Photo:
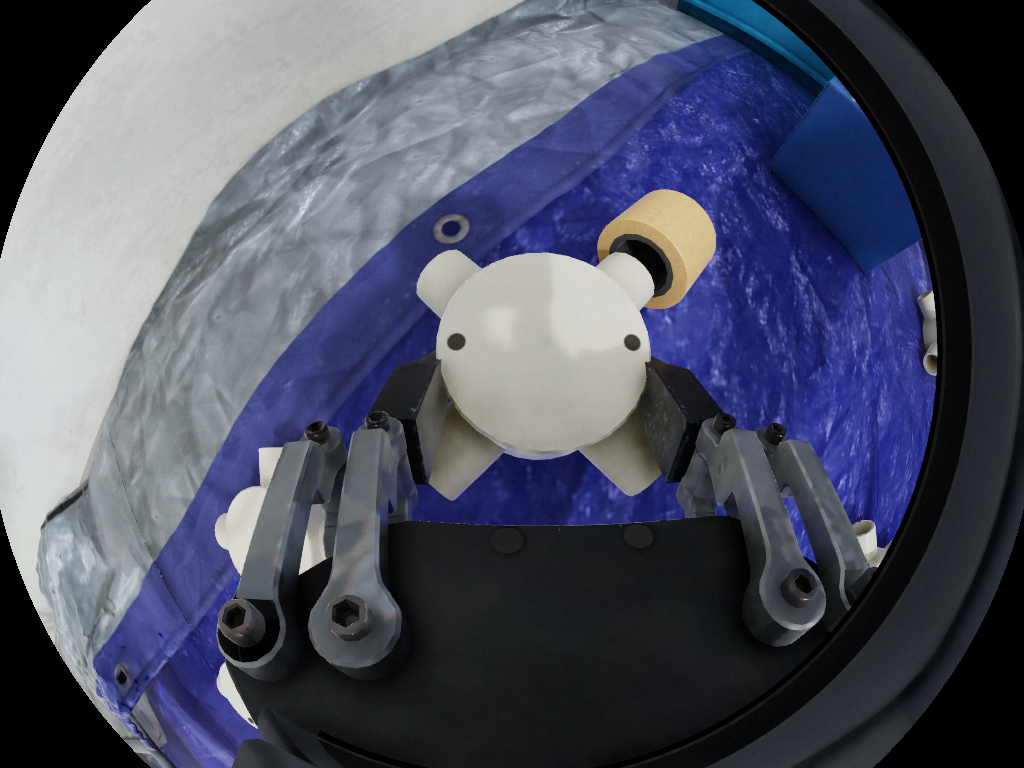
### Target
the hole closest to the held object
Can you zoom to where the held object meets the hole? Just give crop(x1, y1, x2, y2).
crop(450, 240, 710, 500)
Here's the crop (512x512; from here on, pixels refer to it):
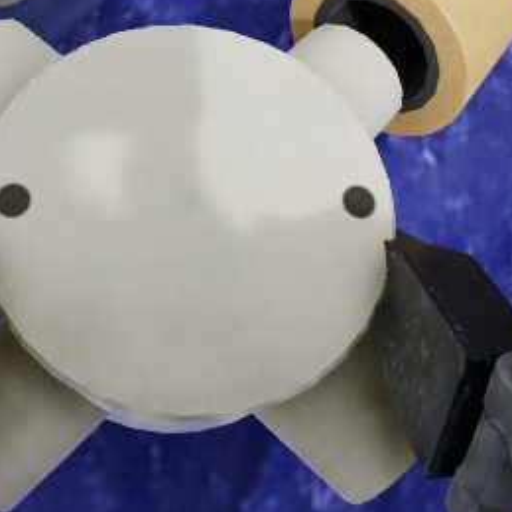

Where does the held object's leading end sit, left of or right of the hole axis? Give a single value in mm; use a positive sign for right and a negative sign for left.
-0.1

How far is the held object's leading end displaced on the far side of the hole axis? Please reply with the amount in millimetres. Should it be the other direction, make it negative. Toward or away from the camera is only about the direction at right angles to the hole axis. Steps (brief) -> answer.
Leading end at (354, 72), hole at (374, 52)
Gap along the axis ≈ 7.0 mm
Pushed straight in, it lands at (370, 56)
Its miss has a component of 5.2 px away from the camera
Scale that way ≈ 3.24 px/mm
Offset = 5.2 / 3.24 = 1.6 mm
Answer: 1.6

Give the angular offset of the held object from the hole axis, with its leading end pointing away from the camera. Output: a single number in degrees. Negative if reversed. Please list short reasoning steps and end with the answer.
Leading end at (354, 72)
50 mm back along its center line: (195, 229)
If it were straight, that would be at (207, 222)
The difference has a component of 15.3 px away from the camera
At about 2.49 px/mm, that's 15.3 / 2.49 = 6.1 mm
Its back end leans asin(6.1 / 50) = 7° that way, so its leading end points toward the camera
Answer: -7

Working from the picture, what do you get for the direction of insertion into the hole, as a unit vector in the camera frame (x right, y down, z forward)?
[0.67, -0.67, 0.32]
